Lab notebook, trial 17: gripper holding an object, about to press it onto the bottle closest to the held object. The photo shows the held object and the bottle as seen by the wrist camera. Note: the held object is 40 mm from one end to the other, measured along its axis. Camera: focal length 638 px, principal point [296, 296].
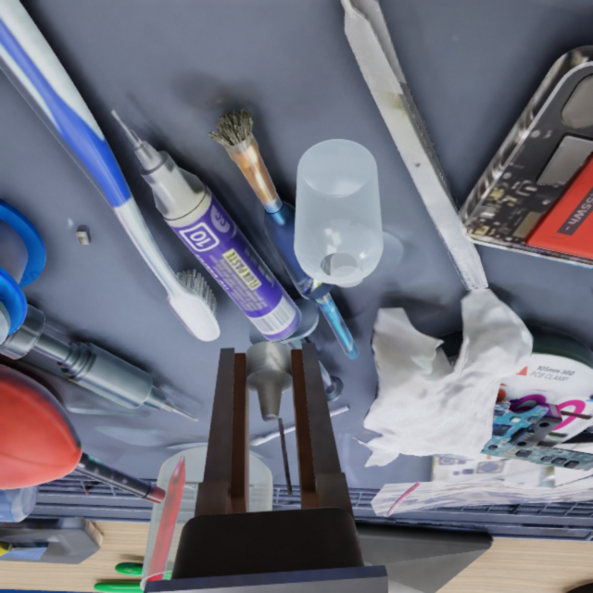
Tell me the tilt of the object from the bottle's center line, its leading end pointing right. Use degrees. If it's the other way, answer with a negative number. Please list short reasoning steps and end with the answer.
Leading end at [269, 354]
30 mm back along its center line: [270, 454]
If it were straight, that would be at [263, 455]
The difference has a component of 6.9 px right
At about 4.04 px/mm, that's 6.9 / 4.04 = 1.7 mm
Its tail end leans asin(1.7 / 30) = 3° that way, so its leading end points left
Answer: -3
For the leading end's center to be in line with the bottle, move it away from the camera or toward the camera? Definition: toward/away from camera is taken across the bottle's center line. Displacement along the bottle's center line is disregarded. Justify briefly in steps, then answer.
Leading end at [269, 354], bottle at [347, 276]
Gap along the axis ≈ 23.6 mm
Pushed straight on, it lands at [272, 290]
Its miss has a component of 13.6 px away from the camera
Scale that way ≈ 2.21 px/mm
Offset = 13.6 / 2.21 = 6.2 mm
Answer: toward
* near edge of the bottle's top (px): [348, 265]
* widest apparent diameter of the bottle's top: 33 px
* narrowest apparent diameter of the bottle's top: 22 px
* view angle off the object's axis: 55 degrees
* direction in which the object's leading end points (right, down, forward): [-0.04, -0.76, 0.64]
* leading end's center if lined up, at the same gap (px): [350, 342]
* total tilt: 3 degrees
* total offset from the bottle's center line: 23.0 mm
